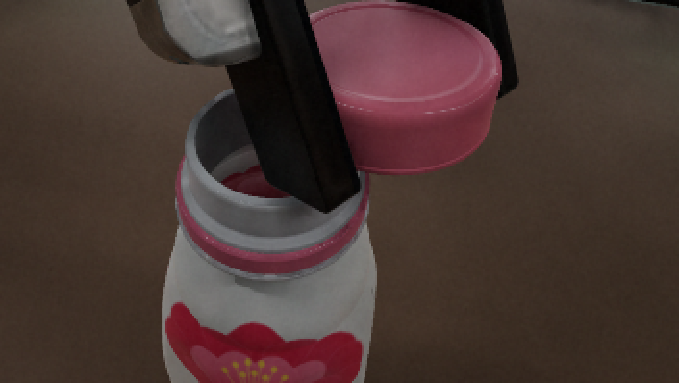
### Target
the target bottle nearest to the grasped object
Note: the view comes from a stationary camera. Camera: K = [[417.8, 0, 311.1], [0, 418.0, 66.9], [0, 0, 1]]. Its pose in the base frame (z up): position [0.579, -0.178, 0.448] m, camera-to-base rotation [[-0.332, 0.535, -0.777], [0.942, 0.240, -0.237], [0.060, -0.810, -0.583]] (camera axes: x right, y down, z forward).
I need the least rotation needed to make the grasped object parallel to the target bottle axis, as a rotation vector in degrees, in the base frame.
[-5, 0, 0]

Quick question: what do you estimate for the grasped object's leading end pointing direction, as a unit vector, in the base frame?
[0.00, 0.08, -1.00]

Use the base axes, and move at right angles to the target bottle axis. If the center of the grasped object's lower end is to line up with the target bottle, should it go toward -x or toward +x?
+x

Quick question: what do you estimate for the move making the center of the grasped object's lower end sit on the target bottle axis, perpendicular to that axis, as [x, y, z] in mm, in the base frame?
[11.0, -18.1, 0.0]

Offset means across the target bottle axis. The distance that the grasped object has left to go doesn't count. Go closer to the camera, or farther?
Closer.

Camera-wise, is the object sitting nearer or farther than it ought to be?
farther
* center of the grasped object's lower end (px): (382, 97)
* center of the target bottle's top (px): (275, 132)
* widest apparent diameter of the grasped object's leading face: 211 px
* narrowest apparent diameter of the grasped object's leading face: 129 px
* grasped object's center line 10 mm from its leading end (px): (386, 54)
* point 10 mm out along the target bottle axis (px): (275, 92)
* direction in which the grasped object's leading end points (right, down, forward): [0.01, 0.83, 0.56]
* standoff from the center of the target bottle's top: 6.5 mm
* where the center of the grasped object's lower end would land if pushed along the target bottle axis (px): (377, 121)
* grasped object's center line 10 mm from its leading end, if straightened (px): (390, 55)
